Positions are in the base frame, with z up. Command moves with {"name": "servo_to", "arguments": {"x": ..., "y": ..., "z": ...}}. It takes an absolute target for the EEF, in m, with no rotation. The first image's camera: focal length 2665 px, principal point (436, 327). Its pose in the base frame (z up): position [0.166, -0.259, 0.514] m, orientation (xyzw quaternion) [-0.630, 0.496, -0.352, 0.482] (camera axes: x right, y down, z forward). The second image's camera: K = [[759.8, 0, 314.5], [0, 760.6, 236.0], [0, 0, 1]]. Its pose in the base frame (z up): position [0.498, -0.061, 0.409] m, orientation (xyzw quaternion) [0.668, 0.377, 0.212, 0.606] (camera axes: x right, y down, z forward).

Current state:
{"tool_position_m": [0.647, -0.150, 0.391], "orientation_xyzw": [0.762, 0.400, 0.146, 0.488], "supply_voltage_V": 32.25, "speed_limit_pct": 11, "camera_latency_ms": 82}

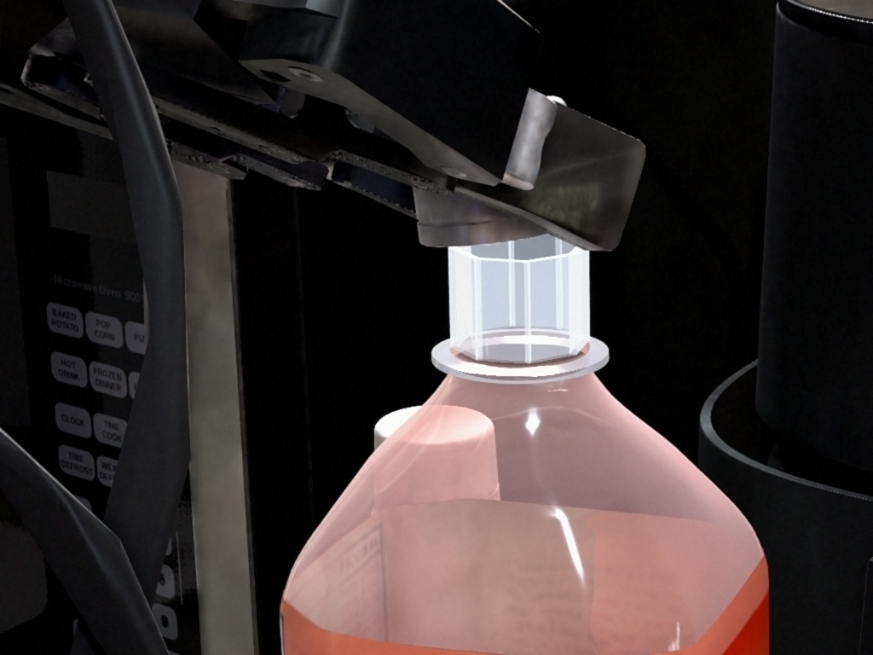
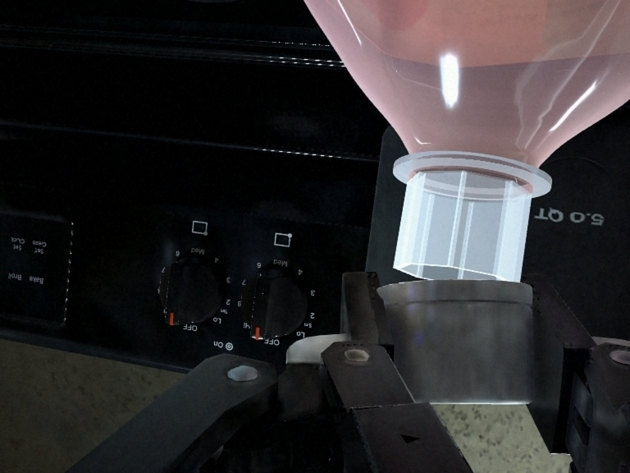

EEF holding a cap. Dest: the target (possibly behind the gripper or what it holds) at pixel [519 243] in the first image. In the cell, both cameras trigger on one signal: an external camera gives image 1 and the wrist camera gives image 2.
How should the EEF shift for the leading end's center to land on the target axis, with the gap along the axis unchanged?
{"name": "servo_to", "arguments": {"x": 0.651, "y": -0.152, "z": 0.391}}
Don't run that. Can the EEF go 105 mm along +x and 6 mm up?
{"name": "servo_to", "arguments": {"x": 0.752, "y": -0.150, "z": 0.397}}
